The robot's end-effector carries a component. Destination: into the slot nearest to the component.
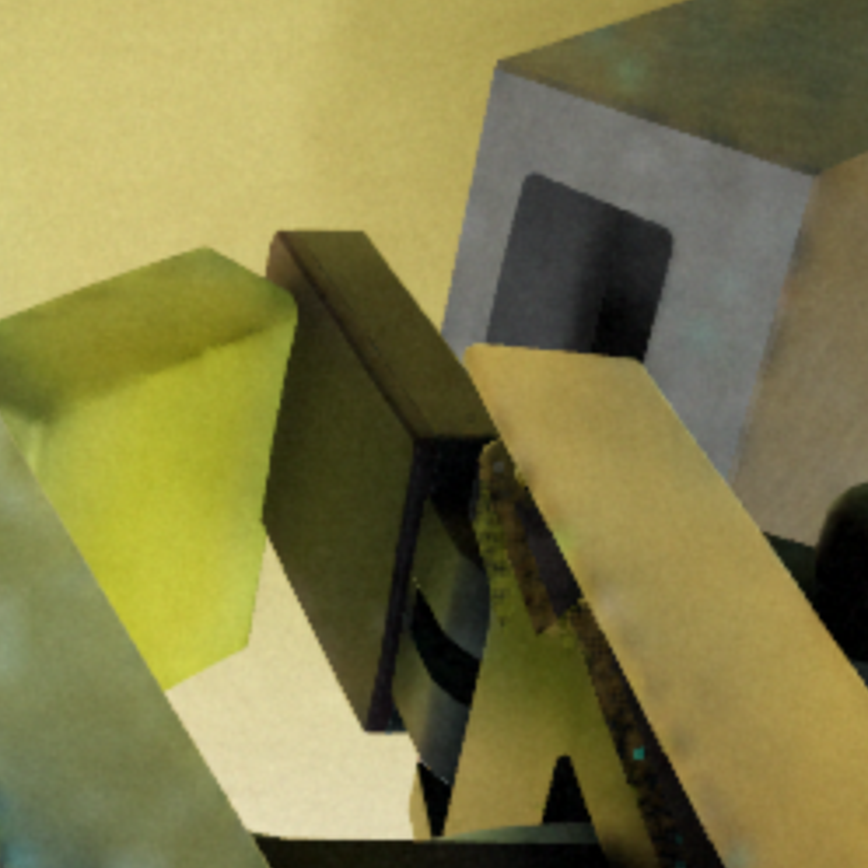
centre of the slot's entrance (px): (551, 393)
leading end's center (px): (230, 447)
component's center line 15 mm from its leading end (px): (95, 511)
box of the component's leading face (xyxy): [151, 236, 322, 646]
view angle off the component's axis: 47°
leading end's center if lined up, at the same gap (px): (333, 495)
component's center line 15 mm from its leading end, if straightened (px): (96, 505)

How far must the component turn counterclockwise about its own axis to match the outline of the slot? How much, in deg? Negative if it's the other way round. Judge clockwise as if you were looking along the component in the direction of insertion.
2

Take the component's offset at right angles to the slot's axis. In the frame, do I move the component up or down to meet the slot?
down

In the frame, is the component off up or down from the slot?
up

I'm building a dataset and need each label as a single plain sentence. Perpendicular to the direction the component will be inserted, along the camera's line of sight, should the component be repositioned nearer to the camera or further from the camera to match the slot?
It should be repositioned nearer to the camera.

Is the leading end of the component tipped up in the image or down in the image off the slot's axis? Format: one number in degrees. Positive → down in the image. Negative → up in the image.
-2

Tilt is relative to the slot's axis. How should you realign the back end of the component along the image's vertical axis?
Tilt it up
